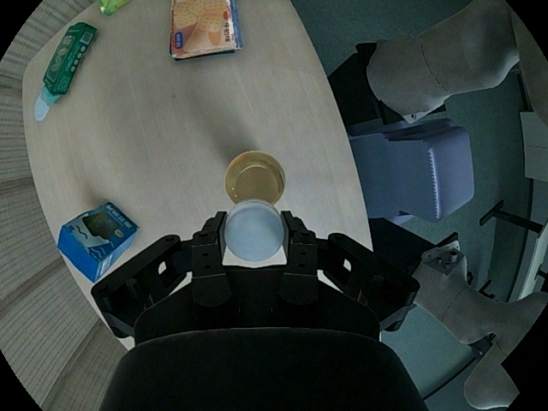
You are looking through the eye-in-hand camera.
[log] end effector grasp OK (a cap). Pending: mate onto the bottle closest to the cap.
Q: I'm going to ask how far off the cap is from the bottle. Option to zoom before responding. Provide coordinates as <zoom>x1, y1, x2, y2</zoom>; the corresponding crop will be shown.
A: <zoom>180, 130, 330, 280</zoom>
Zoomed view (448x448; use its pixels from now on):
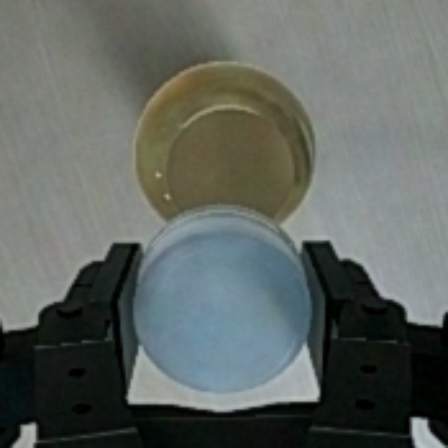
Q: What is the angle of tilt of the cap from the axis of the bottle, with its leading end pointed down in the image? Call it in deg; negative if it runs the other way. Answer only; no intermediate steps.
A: -4.6
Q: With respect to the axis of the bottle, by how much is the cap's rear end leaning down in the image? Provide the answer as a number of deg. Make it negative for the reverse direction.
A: +4.6
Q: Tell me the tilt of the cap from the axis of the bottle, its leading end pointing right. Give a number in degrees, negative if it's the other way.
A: +1.1
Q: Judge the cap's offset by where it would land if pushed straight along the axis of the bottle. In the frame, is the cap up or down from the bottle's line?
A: It's down from the line in the frame.
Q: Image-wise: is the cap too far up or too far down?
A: Too far down
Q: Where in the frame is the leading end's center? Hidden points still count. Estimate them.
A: (221, 284)
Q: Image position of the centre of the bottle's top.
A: (229, 172)
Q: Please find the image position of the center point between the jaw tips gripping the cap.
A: (222, 286)
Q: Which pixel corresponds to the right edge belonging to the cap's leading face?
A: (304, 282)
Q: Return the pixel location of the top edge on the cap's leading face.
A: (219, 203)
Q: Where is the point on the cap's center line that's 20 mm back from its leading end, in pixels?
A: (222, 320)
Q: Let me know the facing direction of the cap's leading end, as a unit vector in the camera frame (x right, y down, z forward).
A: [-0.10, -0.30, 0.95]
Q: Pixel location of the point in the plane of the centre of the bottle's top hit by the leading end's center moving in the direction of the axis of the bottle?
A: (219, 258)
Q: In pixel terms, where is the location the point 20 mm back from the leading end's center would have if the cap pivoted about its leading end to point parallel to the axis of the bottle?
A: (224, 313)
